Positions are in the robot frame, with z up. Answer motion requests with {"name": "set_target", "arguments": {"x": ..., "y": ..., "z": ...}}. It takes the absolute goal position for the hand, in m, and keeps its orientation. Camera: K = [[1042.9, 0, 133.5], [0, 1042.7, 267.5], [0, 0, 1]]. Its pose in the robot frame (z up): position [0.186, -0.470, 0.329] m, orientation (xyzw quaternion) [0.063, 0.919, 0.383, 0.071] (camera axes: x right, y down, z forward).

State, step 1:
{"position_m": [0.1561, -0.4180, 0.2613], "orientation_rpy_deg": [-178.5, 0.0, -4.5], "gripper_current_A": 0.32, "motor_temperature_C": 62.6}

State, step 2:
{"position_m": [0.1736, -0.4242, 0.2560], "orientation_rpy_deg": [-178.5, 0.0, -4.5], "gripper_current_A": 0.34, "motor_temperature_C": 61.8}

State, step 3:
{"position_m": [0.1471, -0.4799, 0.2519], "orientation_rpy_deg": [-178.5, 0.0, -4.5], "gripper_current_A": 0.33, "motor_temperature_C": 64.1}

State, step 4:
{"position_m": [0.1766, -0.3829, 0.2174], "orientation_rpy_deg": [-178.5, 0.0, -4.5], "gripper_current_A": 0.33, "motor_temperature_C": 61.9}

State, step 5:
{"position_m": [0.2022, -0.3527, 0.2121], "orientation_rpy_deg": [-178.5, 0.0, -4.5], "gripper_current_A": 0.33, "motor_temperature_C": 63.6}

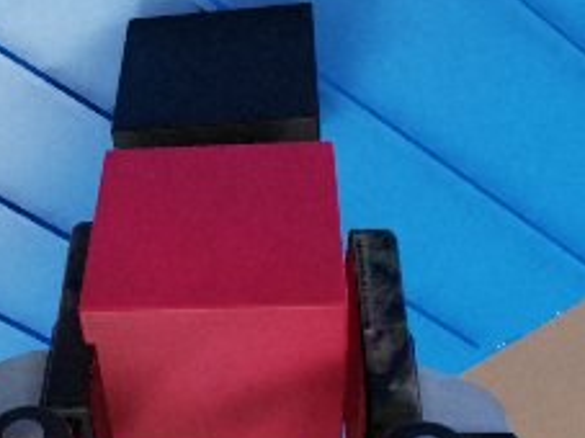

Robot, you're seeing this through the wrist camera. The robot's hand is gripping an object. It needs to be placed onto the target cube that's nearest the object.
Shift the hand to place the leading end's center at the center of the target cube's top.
{"name": "set_target", "arguments": {"x": 0.2033, "y": -0.3468, "z": 0.1986}}
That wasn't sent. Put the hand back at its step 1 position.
{"name": "set_target", "arguments": {"x": 0.1561, "y": -0.4180, "z": 0.2613}}
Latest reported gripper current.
0.33 A
